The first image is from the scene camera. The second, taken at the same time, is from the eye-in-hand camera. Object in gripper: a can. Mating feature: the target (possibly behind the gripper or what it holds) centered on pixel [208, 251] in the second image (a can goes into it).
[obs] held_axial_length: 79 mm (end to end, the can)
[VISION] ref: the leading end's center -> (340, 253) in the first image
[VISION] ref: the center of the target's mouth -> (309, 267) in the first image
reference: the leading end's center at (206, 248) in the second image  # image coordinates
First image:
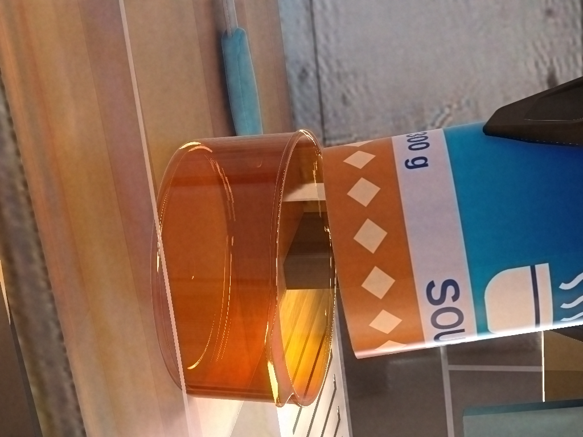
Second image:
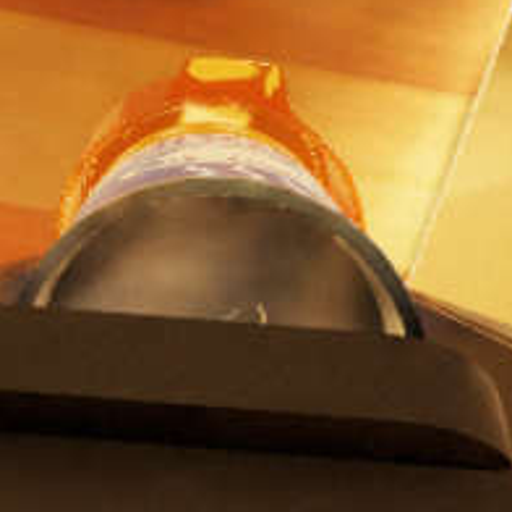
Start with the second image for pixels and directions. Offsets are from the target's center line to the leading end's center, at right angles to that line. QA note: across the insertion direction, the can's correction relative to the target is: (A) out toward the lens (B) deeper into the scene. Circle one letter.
B
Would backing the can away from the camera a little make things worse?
No
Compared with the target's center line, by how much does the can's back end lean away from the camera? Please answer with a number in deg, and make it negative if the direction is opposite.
-12
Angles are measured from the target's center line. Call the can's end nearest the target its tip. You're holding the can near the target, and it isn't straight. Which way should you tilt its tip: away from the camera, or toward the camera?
toward
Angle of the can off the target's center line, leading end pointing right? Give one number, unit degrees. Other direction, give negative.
+1
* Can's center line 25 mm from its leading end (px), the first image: (421, 240)
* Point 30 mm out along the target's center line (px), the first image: (407, 267)
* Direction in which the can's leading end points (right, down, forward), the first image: [-0.98, 0.16, 0.09]
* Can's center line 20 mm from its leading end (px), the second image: (207, 272)
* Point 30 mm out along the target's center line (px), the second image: (214, 310)
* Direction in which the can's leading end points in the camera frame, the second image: [0.04, -0.27, 0.96]
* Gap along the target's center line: 8.9 mm
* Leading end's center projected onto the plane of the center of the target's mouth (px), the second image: (205, 233)
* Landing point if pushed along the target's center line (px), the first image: (311, 253)
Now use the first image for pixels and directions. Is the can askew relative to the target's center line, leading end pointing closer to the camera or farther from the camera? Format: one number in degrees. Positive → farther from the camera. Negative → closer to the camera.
-8
